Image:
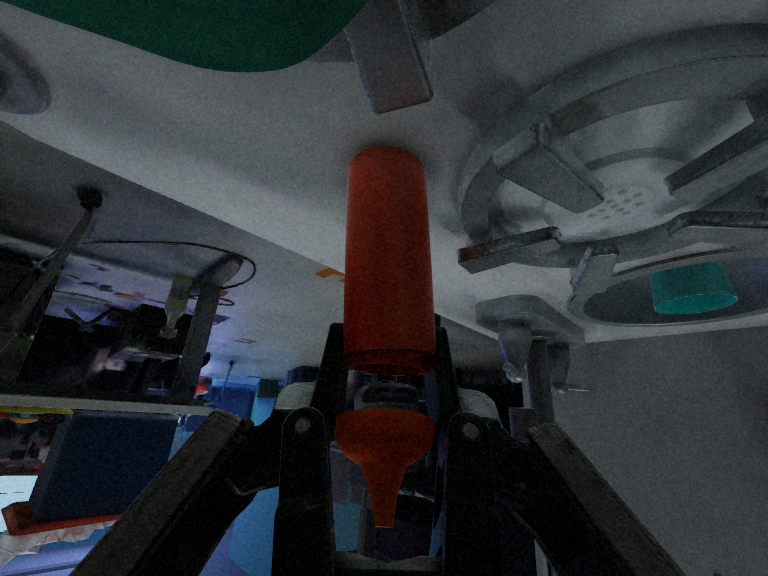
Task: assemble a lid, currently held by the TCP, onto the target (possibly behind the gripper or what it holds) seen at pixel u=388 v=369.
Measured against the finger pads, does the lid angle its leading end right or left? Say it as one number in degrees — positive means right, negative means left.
1

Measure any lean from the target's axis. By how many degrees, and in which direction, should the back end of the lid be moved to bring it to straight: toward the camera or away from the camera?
16°, away from the camera

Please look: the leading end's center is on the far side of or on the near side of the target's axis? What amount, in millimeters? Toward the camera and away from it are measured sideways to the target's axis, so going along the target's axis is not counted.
Hard to tell from this view: somewhere between 4.0 mm to the near side and 7.0 mm to the far side. I'd look again from closer, or from another side.
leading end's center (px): (384, 423)
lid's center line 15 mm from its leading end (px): (381, 472)
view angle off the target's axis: 82 deg
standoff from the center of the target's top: 18.0 mm
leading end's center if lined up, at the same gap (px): (385, 423)
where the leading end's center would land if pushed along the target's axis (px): (387, 369)
